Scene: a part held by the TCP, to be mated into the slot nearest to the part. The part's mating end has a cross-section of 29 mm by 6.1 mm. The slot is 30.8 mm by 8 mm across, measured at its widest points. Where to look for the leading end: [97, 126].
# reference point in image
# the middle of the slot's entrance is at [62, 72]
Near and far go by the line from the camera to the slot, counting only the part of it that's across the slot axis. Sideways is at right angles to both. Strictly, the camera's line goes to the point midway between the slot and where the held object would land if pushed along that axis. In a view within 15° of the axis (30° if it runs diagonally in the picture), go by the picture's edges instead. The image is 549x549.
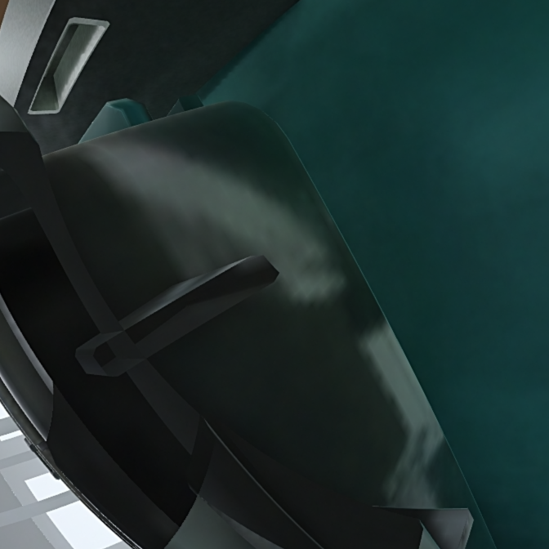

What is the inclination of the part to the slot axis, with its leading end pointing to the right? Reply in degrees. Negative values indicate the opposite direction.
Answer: -10

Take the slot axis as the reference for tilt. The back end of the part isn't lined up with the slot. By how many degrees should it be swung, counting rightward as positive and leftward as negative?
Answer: -10°

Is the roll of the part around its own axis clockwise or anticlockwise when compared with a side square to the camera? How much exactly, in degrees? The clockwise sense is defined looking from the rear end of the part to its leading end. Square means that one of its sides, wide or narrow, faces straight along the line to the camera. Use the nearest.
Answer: Clockwise, 33 deg

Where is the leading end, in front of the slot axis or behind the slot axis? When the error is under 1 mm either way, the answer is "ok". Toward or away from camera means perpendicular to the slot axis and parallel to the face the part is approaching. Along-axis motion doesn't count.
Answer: Behind

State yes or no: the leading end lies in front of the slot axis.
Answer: No

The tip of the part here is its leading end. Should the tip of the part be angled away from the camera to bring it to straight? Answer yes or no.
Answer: yes

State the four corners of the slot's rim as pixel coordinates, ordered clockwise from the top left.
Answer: [69, 22], [106, 26], [58, 110], [29, 111]

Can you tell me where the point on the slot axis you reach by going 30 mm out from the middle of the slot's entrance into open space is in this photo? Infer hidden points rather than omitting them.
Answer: [92, 202]

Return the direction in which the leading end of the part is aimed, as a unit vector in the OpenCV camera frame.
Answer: [-0.49, -0.87, 0.00]

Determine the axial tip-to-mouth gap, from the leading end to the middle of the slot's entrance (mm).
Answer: 12.7 mm

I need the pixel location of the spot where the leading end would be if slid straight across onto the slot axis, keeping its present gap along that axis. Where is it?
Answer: [72, 122]

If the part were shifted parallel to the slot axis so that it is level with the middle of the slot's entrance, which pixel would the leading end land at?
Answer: [85, 79]
